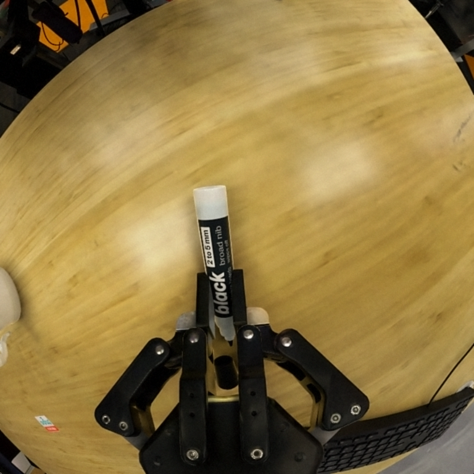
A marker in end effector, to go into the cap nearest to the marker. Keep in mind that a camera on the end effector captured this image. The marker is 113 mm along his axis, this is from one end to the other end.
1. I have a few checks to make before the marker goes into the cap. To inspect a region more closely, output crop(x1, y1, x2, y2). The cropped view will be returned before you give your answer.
crop(180, 300, 280, 400)
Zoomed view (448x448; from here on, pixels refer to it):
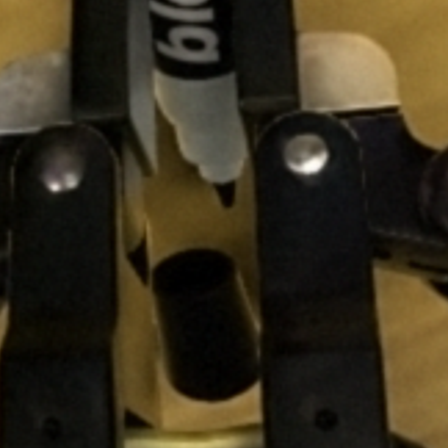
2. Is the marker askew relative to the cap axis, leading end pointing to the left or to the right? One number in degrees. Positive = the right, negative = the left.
-2
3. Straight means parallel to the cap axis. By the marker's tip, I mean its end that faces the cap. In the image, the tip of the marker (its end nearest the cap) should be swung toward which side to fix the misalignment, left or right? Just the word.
right
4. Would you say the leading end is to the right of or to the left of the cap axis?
right
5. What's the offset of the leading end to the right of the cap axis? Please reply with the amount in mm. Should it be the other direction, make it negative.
+8.4
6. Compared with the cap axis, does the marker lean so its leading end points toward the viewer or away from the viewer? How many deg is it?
away, 11 degrees
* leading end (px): [227, 202]
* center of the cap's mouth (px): [192, 273]
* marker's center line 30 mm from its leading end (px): [205, 61]
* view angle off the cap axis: 53 degrees
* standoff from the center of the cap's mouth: 13.7 mm
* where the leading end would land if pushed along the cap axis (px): [240, 265]
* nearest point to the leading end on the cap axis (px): [177, 210]
